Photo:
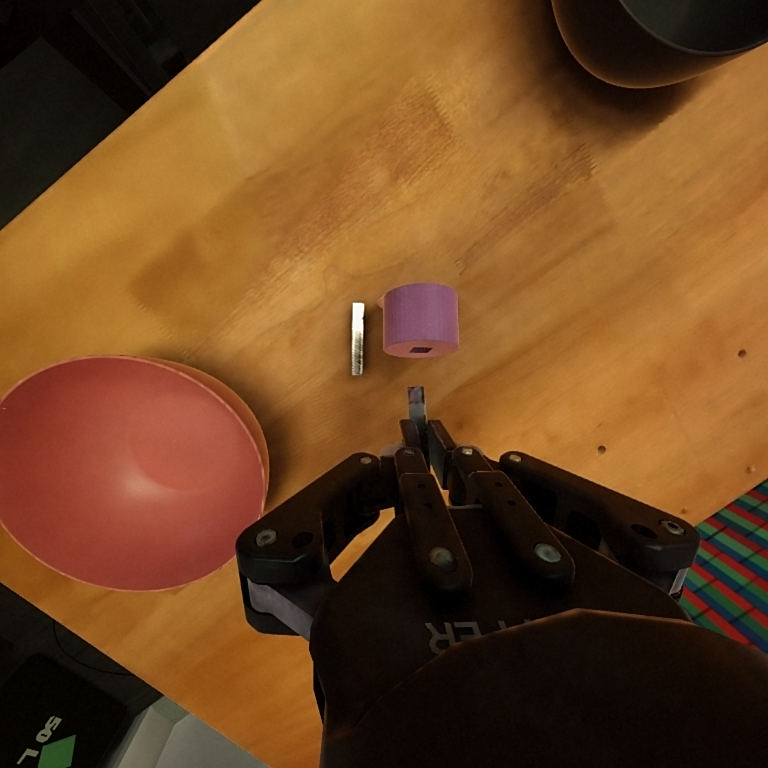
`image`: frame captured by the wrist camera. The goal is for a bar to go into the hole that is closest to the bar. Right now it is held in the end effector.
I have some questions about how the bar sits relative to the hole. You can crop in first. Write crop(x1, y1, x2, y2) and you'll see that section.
crop(340, 320, 490, 470)
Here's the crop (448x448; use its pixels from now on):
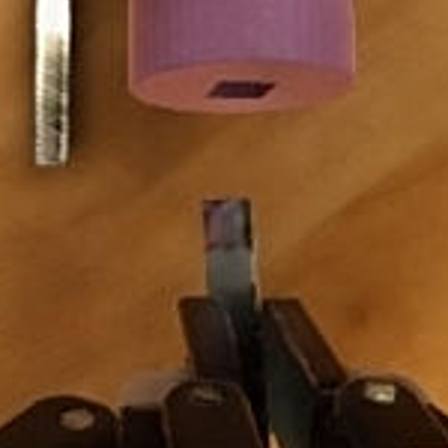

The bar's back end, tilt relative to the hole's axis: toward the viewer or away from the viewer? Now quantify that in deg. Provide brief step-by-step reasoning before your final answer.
If it were straight, the bar would be seen about 84° from end-on
It's seen about 75° from end-on
Its back end leans 84 - 75 = 9° toward the viewer, so its leading end points away from the viewer
So: 9° toward

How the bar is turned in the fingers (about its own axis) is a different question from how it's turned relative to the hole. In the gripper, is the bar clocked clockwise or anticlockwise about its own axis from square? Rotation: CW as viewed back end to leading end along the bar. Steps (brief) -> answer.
Across its leading end, its midline runs from (204, 207) to (251, 204)
Square in the fingers, that would run from (205, 206) to (251, 206)
So it's rolled about 14° anticlockwise
So: anticlockwise

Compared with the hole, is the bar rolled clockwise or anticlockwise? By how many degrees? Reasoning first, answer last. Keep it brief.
Across its leading end, its midline runs from (204, 207) to (251, 204)
Matched to the hole, that would run from (205, 206) to (250, 206)
So it's rolled about 17° anticlockwise
So: 17° anticlockwise

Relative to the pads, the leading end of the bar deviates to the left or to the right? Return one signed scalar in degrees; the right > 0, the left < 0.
0
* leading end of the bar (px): (228, 206)
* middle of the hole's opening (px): (240, 90)
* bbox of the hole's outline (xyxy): [204, 80, 280, 99]
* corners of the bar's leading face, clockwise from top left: (201, 199), (249, 196), (253, 212), (208, 215)
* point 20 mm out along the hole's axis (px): (242, 185)
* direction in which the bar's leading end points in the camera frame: [-0.02, -0.96, 0.27]
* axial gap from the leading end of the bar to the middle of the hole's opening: 24.5 mm
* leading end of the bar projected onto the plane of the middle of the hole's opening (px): (226, 87)
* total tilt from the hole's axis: 9°
